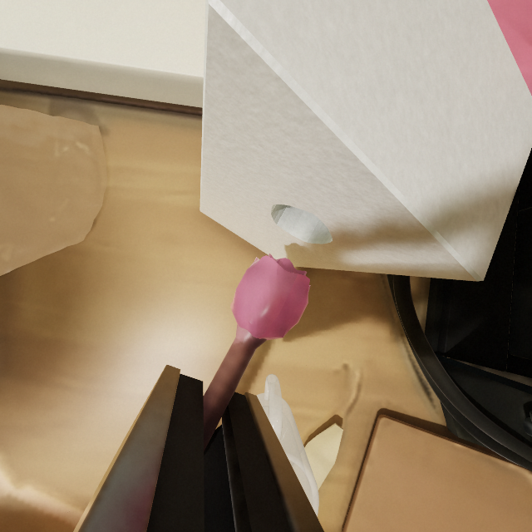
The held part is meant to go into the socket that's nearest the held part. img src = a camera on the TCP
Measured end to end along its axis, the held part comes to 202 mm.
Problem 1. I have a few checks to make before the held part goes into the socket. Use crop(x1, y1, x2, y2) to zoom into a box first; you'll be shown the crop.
crop(100, 130, 420, 450)
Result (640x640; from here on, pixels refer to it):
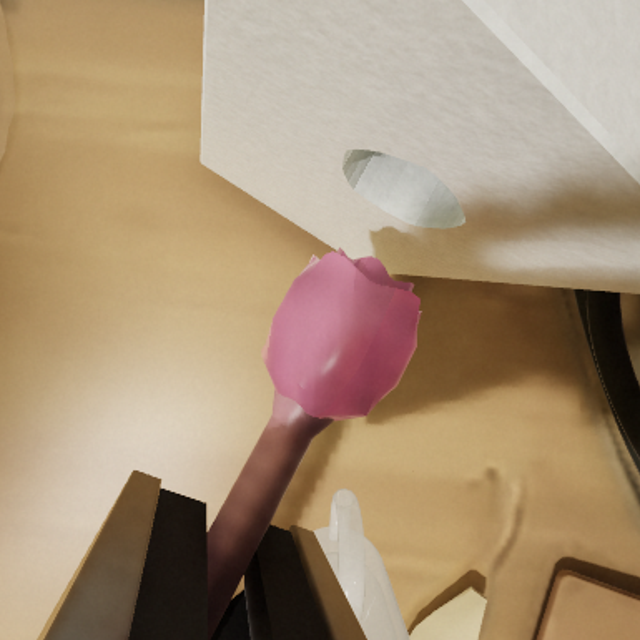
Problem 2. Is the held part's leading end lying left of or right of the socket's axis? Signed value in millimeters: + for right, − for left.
2.2
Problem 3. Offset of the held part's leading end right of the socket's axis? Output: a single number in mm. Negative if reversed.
2.2
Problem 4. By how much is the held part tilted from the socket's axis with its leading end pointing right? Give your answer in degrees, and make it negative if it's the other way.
-0.4
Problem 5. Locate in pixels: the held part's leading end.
(375, 268)
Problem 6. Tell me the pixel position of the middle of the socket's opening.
(399, 193)
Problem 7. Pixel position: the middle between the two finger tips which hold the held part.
(195, 585)
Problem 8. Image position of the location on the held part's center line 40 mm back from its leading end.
(243, 519)
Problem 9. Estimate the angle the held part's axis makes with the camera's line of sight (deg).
78.9°
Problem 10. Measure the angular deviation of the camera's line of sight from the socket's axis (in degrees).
66.8°
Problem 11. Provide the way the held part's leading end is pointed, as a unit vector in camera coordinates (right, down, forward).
[0.47, -0.87, 0.13]
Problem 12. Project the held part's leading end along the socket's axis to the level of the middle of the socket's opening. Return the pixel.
(412, 200)
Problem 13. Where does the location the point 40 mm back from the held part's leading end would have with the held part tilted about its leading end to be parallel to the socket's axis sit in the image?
(240, 520)
